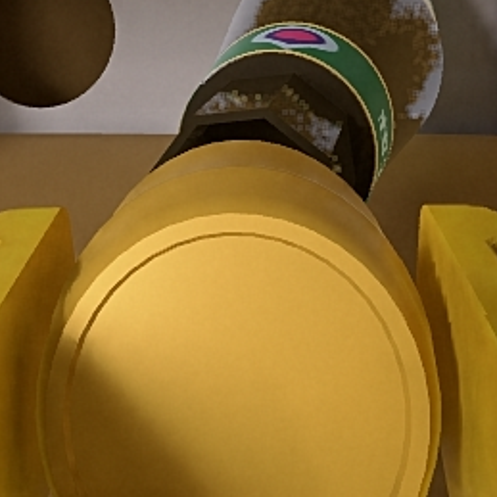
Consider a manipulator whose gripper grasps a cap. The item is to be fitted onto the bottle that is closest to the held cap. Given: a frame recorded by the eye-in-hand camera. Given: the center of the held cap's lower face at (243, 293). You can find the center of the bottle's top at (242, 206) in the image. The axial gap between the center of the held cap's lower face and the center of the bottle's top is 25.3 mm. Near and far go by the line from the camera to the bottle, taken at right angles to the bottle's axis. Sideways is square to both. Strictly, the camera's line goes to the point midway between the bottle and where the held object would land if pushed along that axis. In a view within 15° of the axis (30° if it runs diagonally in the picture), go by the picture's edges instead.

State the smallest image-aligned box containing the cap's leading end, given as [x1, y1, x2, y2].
[94, 139, 394, 456]

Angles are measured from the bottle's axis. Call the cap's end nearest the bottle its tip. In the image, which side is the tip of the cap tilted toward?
Left

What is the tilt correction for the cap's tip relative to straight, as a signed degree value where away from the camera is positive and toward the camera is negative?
-10°

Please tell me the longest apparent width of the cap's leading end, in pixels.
317 px

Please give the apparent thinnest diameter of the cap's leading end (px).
299 px

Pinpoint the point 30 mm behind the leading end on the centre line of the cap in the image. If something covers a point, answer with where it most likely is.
(237, 394)

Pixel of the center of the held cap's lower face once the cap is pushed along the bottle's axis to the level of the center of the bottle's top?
(276, 223)
